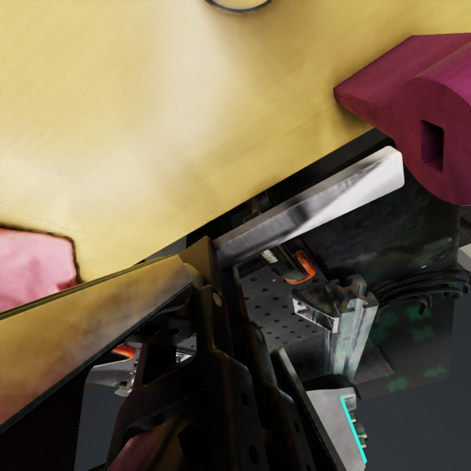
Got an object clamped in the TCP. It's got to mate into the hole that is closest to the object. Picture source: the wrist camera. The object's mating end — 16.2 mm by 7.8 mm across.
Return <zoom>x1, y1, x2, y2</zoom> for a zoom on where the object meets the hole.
<zoom>231, 60, 471, 300</zoom>
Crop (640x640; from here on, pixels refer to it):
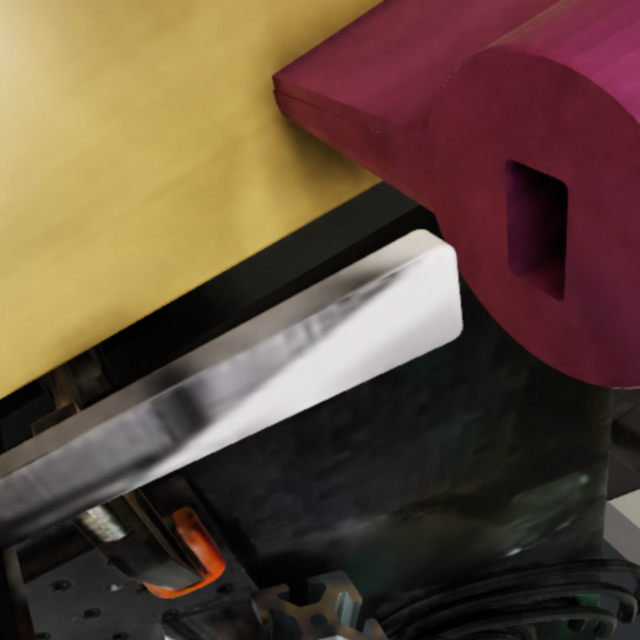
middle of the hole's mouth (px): [534, 232]
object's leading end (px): [449, 277]
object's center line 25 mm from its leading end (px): [278, 363]
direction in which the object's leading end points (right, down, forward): [0.83, -0.43, -0.35]
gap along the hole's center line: 10.1 mm
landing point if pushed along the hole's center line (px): [526, 236]
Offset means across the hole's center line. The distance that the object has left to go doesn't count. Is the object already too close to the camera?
No
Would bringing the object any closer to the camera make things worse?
No
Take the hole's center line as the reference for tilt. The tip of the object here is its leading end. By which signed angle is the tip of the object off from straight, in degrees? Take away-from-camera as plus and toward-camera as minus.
-3°
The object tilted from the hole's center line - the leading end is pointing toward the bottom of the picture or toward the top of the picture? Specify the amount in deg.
down, 1°
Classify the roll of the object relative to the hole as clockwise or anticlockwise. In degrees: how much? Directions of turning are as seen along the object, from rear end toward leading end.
anticlockwise, 5°
